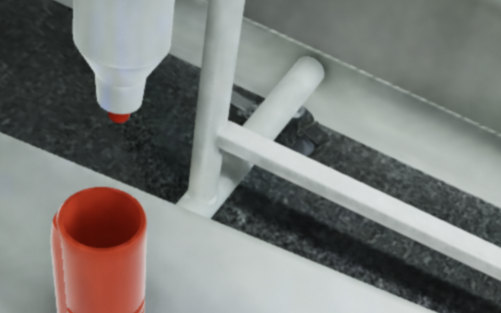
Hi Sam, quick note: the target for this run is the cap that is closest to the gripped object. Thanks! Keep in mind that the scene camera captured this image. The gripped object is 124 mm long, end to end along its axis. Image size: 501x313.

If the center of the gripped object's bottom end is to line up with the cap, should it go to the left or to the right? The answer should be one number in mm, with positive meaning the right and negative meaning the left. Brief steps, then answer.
Leading end at [118, 119], cap at [102, 218]
Gap along the axis ≈ 31.6 mm
Pushed straight in, it lands at [117, 240]
Its miss has a component of 15.0 px to the right
Scale that way ≈ 5.4 px/mm
Offset = 15.0 / 5.4 = 2.8 mm
So: -2.8
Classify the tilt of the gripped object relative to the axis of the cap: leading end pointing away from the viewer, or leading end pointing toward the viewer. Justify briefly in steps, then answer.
If it were straight, the gripped object would be seen about 45° from end-on
It's seen about 49° from end-on
Its back end leans 49 - 45 = 4° away from the viewer, so its leading end points toward the viewer
So: toward
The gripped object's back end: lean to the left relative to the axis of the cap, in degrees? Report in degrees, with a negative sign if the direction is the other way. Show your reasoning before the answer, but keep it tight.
Leading end at [118, 119]
20 mm back along its center line: [123, 16]
If it were straight, that would be at [120, 22]
The difference has a component of 3.3 px to the right
At about 6.94 px/mm, that's 3.3 / 6.94 = 0.5 mm
Its back end leans asin(0.5 / 20) = 1° that way, so its leading end points to the left
So: -1
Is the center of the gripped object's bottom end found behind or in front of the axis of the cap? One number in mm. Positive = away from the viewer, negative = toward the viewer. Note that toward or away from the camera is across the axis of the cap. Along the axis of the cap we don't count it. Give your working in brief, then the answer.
Leading end at [118, 119], cap at [102, 218]
Gap along the axis ≈ 31.6 mm
Pushed straight in, it lands at [117, 240]
Its miss has a component of 21.2 px toward the viewer
Scale that way ≈ 4.09 px/mm
Offset = 21.2 / 4.09 = 5.2 mm
So: -5.2
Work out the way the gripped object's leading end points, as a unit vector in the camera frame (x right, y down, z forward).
[-0.21, 0.64, 0.74]
